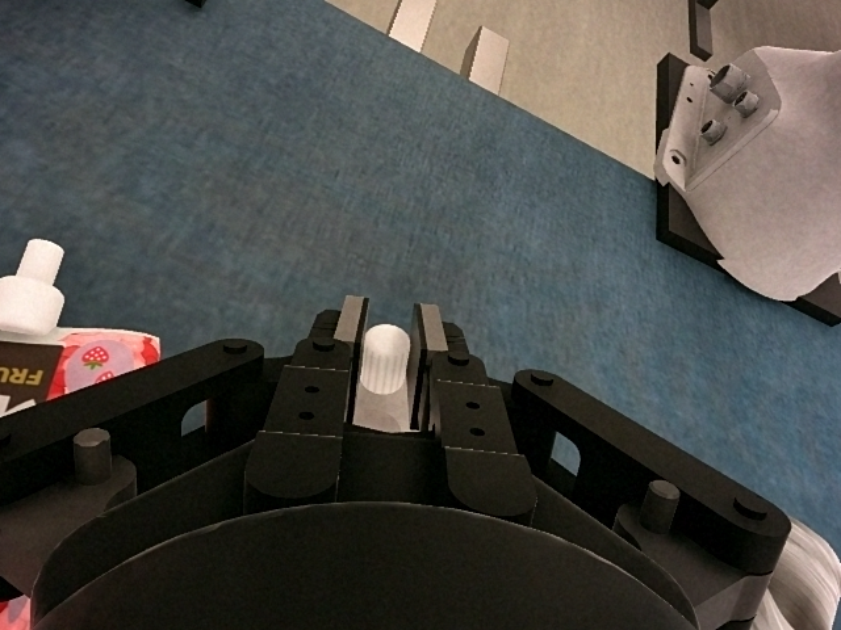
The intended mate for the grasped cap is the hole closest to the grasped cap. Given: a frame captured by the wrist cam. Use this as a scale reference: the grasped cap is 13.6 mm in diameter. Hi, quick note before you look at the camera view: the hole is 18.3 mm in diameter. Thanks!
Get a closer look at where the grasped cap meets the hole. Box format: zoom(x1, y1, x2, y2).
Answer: zoom(240, 310, 440, 510)
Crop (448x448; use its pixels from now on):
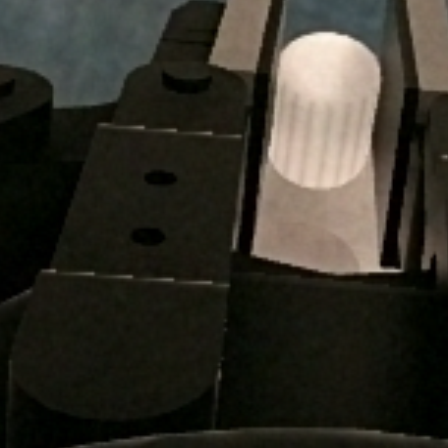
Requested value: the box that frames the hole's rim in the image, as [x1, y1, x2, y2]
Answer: [233, 222, 360, 318]
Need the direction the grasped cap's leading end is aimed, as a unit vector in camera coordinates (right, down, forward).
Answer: [-0.14, 0.72, 0.68]
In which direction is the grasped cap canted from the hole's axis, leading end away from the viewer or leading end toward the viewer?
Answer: Away
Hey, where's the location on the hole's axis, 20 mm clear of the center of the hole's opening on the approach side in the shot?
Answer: (315,169)
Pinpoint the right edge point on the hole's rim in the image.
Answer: (361,279)
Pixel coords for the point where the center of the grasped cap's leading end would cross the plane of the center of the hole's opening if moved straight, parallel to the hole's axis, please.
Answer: (299,249)
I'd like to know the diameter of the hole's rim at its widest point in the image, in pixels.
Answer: 127 px
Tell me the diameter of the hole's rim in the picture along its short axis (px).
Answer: 95 px
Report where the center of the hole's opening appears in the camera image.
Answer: (297,269)
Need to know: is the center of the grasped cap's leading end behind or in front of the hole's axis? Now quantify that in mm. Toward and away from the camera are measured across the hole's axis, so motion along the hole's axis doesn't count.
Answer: Behind, 3.8 mm
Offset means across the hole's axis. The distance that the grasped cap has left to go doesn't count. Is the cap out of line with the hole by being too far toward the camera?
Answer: No
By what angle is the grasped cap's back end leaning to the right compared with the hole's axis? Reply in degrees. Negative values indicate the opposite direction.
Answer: -1
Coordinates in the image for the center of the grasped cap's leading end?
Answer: (316,155)
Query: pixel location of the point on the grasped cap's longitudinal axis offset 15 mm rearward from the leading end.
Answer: (327,81)
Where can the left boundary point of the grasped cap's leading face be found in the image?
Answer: (267,148)
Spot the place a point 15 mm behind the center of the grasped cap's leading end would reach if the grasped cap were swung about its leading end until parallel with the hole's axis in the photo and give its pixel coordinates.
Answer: (331,73)
